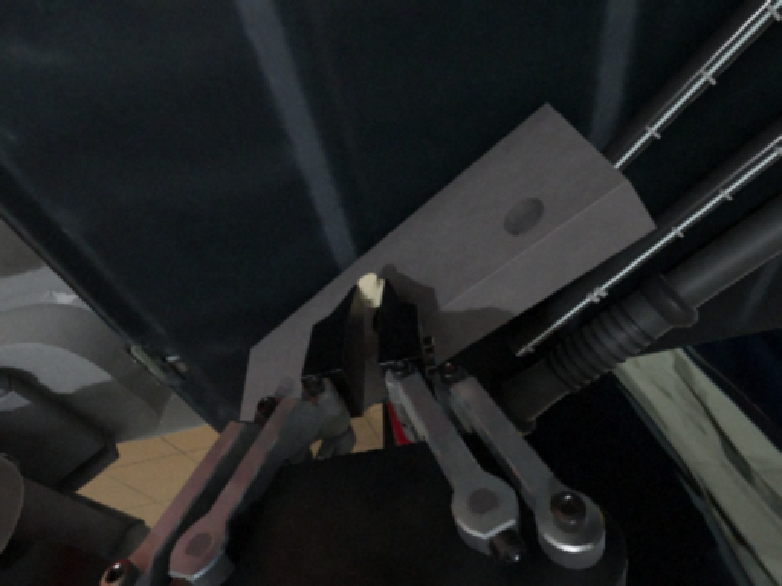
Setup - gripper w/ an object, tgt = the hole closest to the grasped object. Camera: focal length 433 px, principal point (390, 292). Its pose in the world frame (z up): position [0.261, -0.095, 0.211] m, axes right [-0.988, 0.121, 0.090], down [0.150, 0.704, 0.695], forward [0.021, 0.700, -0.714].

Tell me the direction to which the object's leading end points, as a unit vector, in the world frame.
[-0.24, 0.97, 0.09]
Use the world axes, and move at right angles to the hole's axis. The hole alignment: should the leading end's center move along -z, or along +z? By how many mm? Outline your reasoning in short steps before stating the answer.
Move down in the image ≈ 4.5 mm, along [0.68, 0.49, 0.55]
Move farther from the camera ≈ 1.7 mm, along [0.45, 0.32, -0.83]
z: 4.5 × 0.55 + 1.7 × -0.83 = 1.1 mm
Answer: +z, 1.1 mm
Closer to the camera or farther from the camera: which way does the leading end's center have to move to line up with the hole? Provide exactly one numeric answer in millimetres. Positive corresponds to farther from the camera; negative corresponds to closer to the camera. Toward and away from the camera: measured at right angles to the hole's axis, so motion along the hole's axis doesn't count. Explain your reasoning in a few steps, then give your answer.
Leading end at (377, 298), hole at (385, 316)
Gap along the axis ≈ 9.8 mm
Pushed straight in, it lands at (393, 309)
Its miss has a component of 2.3 px closer to the camera
Scale that way ≈ 1.37 px/mm
Offset = 2.3 / 1.37 = 1.7 mm
Answer: 1.7
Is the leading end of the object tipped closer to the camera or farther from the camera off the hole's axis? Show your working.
Leading end at (377, 298)
10 mm back along its center line: (367, 280)
If it were straight, that would be at (359, 286)
The difference has a component of 1.6 px closer to the camera
At about 1.28 px/mm, that's 1.6 / 1.28 = 1.2 mm
Its back end leans asin(1.2 / 10) = 7° that way, so its leading end points farther from the camera
Answer: Farther
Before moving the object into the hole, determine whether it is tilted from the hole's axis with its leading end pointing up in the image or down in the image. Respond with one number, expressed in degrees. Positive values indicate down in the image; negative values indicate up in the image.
21
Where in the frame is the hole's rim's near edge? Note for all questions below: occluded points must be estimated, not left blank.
(394, 323)
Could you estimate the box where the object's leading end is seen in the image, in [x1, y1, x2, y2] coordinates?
[363, 288, 390, 308]
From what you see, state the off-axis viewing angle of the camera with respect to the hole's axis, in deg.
55 deg
